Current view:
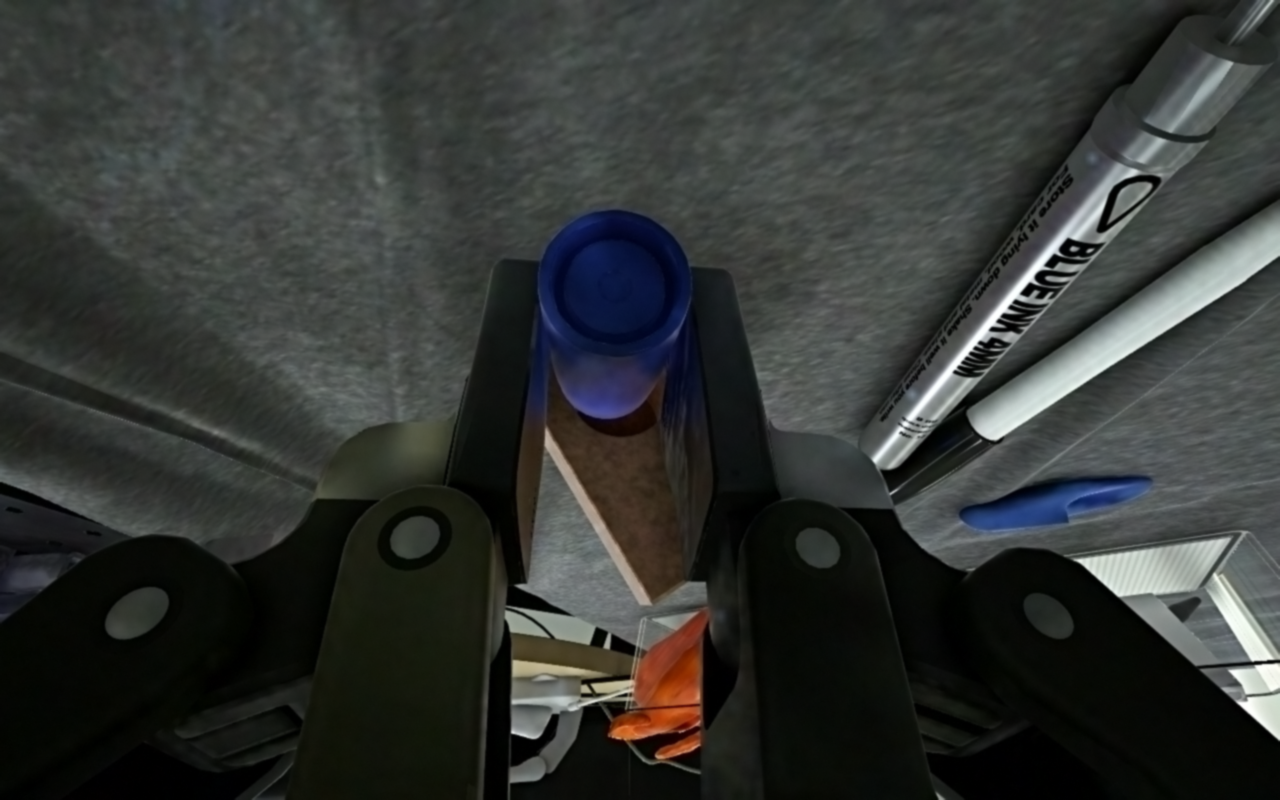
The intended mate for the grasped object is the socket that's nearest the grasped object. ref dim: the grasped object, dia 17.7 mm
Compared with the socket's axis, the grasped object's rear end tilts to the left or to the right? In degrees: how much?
right, 1 degree
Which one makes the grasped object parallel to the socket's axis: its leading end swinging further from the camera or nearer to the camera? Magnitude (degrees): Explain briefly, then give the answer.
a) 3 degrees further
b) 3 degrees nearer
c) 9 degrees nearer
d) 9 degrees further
If it were straight, the grasped object would be seen about 21° from end-on
It's seen about 12° from end-on
Its rear end leans 21 - 12 = 9° nearer to the camera, so its leading end points further from the camera
Final answer: c
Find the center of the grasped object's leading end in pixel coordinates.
(606, 371)
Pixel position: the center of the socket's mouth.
(620, 387)
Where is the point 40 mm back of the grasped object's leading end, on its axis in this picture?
(613, 299)
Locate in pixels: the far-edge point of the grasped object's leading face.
(610, 325)
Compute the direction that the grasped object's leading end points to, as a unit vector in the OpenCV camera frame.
[-0.07, 0.16, 0.98]
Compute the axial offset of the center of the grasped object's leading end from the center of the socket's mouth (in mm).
8.3 mm
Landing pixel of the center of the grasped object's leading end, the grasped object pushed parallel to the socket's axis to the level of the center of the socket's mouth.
(605, 387)
